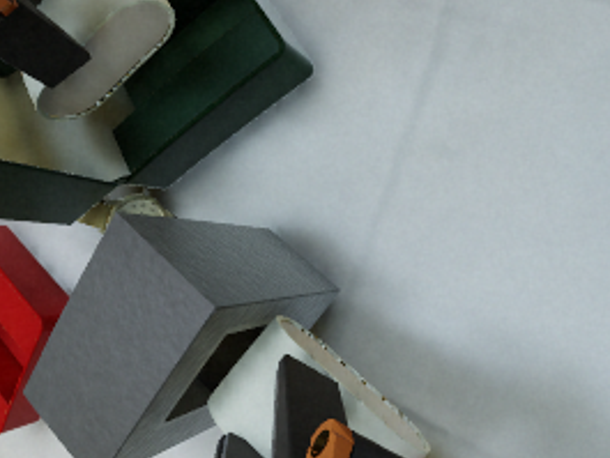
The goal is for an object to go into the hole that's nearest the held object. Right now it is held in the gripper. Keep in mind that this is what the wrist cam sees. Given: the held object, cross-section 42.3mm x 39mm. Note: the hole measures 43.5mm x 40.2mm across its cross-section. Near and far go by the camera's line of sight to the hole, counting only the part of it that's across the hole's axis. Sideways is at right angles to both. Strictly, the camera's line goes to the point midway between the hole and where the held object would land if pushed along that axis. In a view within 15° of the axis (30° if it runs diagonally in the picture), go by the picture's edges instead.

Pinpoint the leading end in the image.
(245, 356)

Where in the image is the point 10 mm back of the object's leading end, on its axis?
(264, 373)

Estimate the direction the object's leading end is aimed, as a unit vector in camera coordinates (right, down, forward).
[-0.71, -0.64, 0.28]

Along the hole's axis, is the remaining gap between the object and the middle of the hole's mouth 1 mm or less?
Yes

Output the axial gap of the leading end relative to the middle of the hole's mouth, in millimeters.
0

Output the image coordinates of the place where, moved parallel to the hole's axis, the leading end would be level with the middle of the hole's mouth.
(245, 356)

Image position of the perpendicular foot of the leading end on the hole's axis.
(221, 371)

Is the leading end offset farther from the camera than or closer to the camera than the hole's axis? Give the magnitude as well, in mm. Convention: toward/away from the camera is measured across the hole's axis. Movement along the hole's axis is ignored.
Can't tell exactly from this view: somewhere between 3 mm farther and 17 mm farther. I'd look again from closer, or from another side.

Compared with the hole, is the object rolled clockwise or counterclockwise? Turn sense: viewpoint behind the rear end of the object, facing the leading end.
Clockwise

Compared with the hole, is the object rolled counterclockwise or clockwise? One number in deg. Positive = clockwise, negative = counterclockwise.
9

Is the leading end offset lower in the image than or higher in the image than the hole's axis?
Higher

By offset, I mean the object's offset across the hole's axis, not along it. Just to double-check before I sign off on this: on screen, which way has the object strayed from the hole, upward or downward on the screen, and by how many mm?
Upward, 10 mm

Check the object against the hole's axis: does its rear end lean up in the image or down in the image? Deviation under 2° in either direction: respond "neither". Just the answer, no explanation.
neither

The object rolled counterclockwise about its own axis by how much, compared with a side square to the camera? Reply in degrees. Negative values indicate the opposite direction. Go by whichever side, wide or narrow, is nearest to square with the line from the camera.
16
